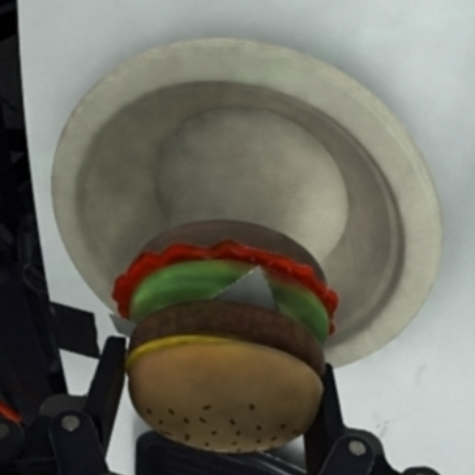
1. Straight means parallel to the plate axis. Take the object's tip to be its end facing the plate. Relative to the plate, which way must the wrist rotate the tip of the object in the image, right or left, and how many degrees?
Right, 13 degrees
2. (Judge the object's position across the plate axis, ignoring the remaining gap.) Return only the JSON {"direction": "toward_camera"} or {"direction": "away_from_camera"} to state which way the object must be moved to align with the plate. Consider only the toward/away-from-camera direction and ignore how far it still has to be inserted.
{"direction": "toward_camera"}
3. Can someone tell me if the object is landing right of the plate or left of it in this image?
It's landing right of it.
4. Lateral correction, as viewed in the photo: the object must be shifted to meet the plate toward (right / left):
Left
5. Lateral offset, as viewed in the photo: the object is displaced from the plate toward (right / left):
Right
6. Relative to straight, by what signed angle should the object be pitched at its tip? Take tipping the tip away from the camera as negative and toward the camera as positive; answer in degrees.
-9°
